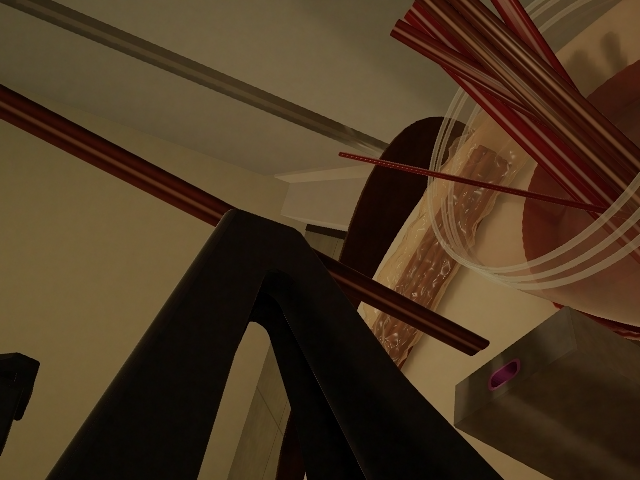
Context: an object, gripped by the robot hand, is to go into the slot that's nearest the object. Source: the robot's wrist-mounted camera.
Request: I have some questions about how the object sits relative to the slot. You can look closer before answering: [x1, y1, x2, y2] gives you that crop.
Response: [360, 250, 580, 470]
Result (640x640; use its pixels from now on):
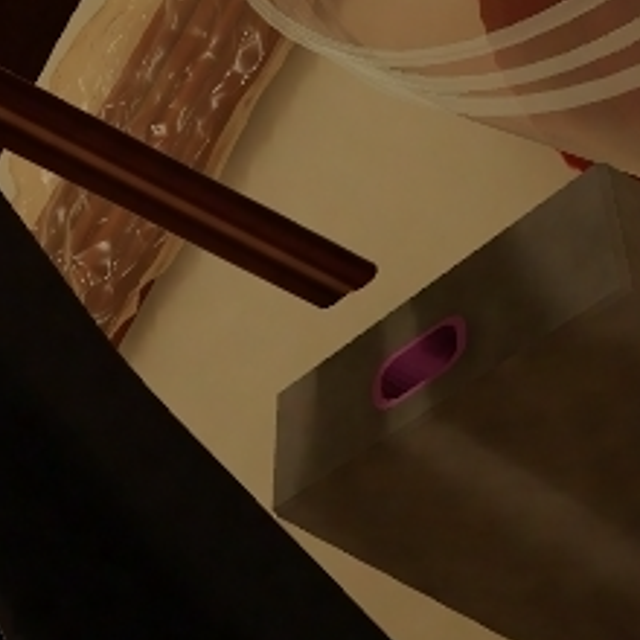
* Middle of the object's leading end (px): (347, 286)
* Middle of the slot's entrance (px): (418, 362)
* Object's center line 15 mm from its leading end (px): (188, 204)
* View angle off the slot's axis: 59°
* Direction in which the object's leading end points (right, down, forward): [0.85, 0.45, 0.27]
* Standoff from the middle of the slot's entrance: 3.7 mm
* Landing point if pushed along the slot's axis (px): (389, 309)
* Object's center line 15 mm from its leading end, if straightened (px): (174, 191)

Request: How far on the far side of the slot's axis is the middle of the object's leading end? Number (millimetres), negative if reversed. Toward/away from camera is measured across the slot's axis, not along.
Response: 6.7

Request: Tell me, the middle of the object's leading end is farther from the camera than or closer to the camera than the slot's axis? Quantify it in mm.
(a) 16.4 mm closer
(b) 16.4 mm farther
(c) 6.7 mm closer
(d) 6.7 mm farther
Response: d

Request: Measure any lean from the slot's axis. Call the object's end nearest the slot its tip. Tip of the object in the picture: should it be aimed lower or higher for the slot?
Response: lower

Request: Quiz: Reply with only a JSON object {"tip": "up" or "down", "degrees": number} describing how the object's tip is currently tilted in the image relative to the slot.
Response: {"tip": "up", "degrees": 2}

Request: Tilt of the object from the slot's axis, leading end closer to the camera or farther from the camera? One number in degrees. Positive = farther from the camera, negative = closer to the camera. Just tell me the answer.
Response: 11

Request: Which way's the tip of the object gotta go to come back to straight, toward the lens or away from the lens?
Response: Toward
